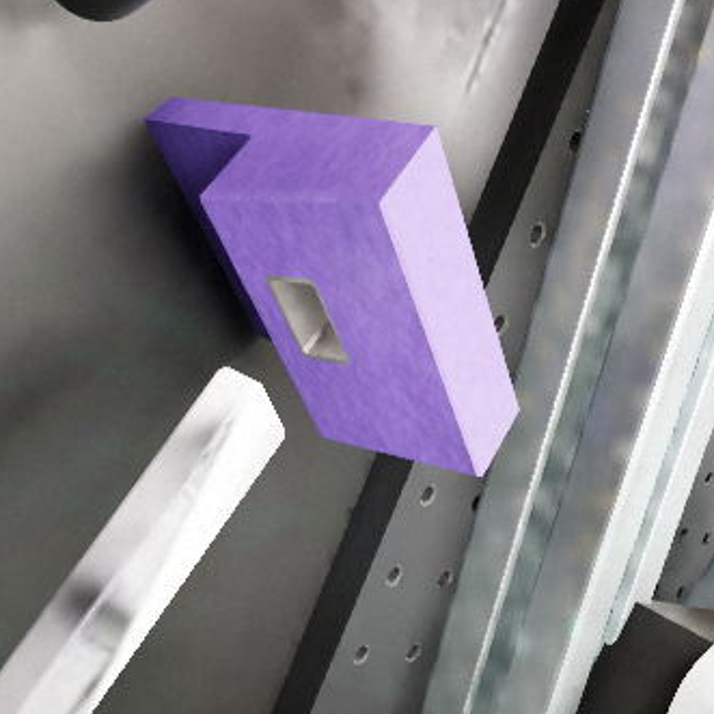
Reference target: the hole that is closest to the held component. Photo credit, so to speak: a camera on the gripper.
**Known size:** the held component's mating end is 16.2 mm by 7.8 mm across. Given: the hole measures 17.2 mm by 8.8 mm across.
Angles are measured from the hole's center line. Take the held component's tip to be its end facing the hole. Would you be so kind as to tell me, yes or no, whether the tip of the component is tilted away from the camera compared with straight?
No
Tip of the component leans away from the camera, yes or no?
No
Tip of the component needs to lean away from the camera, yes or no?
Yes
